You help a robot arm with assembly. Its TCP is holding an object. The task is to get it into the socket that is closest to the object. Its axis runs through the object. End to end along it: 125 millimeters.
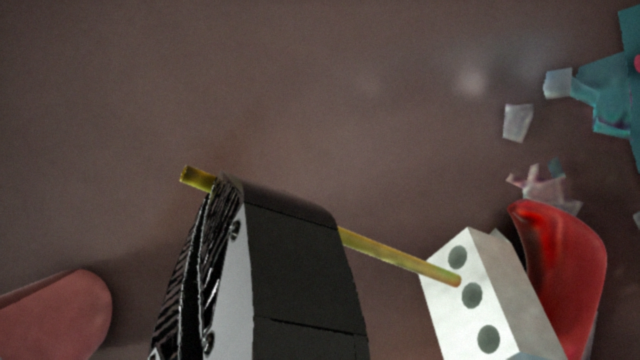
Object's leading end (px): (456, 281)
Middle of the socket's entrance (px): (471, 295)
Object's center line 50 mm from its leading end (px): (365, 244)
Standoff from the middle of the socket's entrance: 8.5 mm
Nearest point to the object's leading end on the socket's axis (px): (458, 291)
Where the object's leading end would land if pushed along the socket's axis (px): (470, 285)
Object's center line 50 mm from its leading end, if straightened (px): (365, 252)

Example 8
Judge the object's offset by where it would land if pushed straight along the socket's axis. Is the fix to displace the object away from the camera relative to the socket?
No

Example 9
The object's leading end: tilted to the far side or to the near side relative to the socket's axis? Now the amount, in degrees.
Near side, 2°

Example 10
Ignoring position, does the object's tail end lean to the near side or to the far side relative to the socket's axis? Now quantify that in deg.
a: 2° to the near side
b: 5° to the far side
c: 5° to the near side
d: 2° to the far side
d
